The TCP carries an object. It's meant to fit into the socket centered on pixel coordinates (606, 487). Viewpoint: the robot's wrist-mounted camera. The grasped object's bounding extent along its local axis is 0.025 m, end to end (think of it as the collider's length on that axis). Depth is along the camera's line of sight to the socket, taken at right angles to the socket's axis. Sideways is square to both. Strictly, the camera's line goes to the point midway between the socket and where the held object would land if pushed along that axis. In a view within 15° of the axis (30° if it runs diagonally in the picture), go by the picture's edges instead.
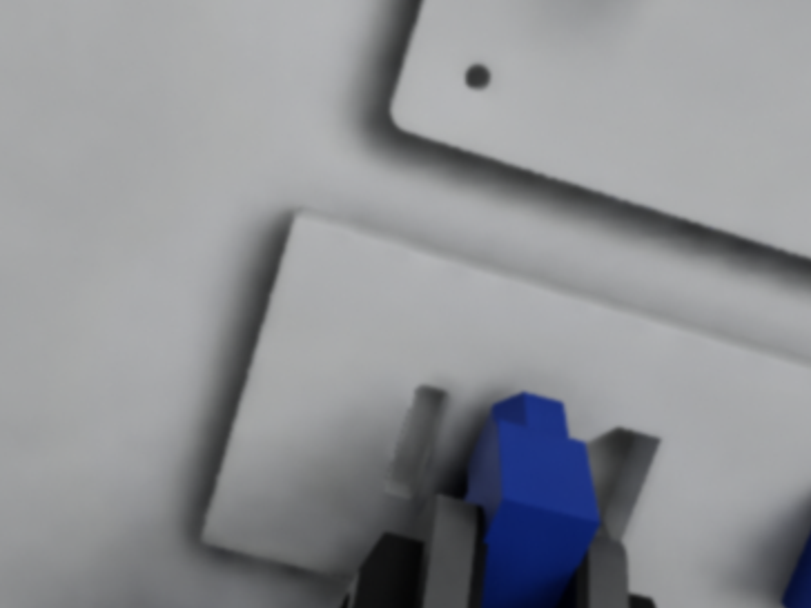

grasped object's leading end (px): (511, 443)
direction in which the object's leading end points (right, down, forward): [-0.01, -0.45, 0.89]
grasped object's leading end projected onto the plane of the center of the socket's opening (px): (508, 436)
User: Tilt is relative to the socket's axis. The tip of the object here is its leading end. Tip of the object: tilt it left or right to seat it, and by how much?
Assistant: Left by 8°
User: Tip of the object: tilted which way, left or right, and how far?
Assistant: 8° to the right
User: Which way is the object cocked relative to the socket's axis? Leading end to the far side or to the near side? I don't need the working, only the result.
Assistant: near side
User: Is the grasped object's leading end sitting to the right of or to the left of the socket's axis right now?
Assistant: left
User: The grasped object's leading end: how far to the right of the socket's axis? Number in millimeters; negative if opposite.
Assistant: -10.6
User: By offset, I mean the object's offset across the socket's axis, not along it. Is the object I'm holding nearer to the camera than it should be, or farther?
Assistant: It's nearer than it should be.
